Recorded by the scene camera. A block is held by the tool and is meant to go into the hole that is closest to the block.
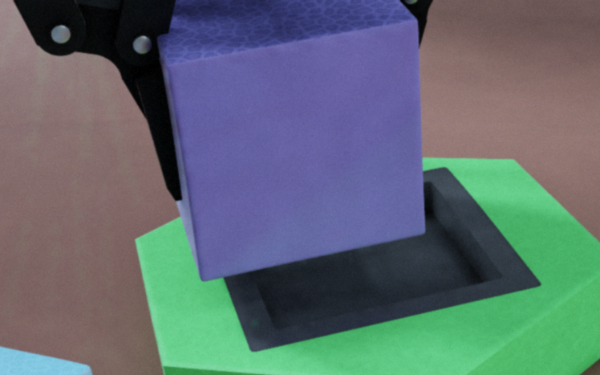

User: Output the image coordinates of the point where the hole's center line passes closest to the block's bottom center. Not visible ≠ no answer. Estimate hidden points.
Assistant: [354, 194]

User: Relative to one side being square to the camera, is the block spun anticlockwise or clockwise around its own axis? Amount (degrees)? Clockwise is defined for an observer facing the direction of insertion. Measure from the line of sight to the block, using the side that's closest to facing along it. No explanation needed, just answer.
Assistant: anticlockwise, 10.0 degrees

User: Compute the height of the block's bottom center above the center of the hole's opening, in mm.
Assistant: 17 mm

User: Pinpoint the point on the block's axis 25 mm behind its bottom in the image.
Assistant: [281, 122]

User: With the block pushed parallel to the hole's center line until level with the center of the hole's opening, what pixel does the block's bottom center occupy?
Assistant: [297, 255]

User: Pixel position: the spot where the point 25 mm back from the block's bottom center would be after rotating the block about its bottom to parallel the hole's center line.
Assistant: [279, 120]

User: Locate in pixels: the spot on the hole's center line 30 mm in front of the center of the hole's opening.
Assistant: [350, 152]

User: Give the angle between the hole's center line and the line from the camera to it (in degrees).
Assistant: 60.8 degrees

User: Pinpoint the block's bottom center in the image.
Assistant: [290, 203]

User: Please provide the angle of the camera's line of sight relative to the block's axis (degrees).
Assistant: 59.7 degrees

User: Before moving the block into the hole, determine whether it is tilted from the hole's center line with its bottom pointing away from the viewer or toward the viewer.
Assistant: away

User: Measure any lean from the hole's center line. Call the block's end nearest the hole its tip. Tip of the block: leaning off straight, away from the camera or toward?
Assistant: Away

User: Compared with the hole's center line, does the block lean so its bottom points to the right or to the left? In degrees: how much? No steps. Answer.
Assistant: left, 1.1 degrees

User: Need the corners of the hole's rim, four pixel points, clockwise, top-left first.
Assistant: [231, 223], [430, 180], [509, 276], [274, 330]

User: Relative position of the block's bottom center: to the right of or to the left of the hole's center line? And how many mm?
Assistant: left, 18 mm

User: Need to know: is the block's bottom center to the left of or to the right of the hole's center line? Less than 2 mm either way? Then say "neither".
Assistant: left

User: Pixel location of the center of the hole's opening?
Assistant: [360, 247]

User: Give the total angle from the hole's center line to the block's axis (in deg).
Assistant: 3.8 degrees
